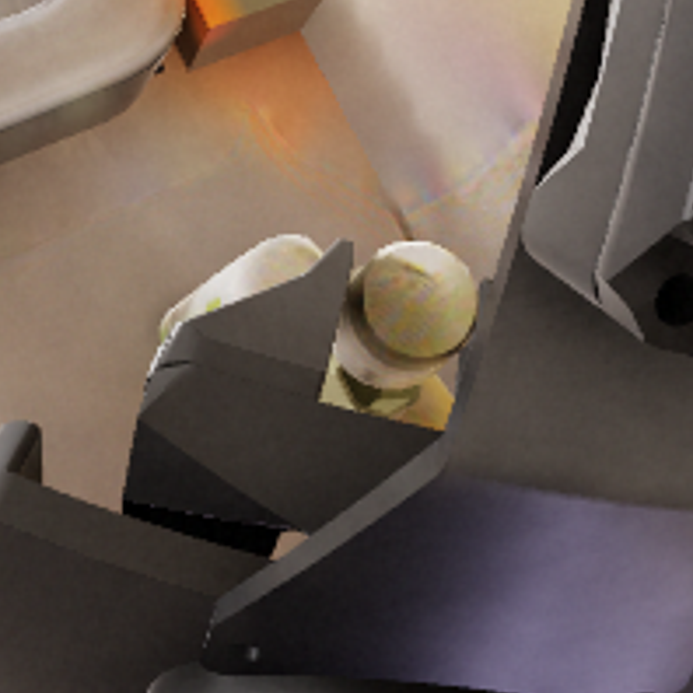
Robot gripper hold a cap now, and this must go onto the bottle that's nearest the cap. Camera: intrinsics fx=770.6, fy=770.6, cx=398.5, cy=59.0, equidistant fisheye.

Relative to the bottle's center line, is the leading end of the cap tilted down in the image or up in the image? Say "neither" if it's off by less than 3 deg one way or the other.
Down
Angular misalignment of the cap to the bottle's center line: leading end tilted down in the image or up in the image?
Down
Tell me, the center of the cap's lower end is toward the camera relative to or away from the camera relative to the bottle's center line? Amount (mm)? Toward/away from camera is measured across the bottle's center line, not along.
Toward, 3.2 mm
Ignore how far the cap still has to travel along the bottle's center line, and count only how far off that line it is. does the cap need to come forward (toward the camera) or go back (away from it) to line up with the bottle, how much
back, 3.2 mm
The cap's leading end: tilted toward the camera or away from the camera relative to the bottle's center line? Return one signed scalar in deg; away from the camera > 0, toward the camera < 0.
10.5
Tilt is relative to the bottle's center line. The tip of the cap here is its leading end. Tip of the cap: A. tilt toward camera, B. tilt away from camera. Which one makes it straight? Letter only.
A
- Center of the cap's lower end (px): (390, 325)
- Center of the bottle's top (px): (382, 370)
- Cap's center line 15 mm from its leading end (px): (406, 312)
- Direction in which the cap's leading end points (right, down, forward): [-0.23, 0.50, 0.83]
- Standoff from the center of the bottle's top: 16.5 mm
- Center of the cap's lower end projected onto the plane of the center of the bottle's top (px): (362, 332)
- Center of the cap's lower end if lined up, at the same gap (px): (412, 366)
